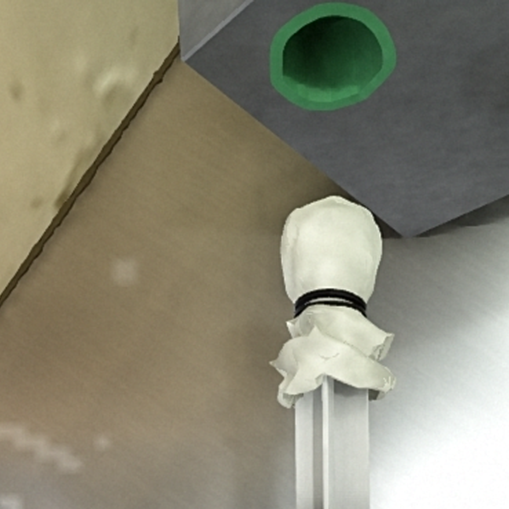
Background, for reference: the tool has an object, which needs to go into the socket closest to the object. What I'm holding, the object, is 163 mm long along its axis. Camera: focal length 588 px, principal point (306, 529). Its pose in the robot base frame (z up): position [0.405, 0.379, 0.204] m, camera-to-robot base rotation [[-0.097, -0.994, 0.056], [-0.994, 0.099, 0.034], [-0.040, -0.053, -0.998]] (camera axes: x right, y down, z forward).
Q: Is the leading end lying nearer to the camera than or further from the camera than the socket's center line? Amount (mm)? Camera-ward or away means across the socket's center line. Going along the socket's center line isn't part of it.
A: 2.8 mm nearer
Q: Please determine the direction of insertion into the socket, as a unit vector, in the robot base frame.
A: [1.00, -0.03, 0.00]
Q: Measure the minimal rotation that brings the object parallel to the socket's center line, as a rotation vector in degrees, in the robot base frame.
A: [0, -1, 3]
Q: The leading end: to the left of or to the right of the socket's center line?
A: Left
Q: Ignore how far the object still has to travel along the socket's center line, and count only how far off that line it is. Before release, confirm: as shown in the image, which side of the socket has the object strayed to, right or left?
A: Left
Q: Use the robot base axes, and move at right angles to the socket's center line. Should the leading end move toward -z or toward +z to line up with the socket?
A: -z
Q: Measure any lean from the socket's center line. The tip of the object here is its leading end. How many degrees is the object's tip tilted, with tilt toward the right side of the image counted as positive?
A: 3.0°
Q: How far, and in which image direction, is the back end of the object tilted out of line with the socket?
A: 3.0° to the left
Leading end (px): (331, 211)
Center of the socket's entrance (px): (331, 62)
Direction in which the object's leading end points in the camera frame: [-0.01, -1.00, 0.07]
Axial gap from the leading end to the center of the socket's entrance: 32.2 mm
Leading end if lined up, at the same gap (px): (342, 219)
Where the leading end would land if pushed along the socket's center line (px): (320, 52)
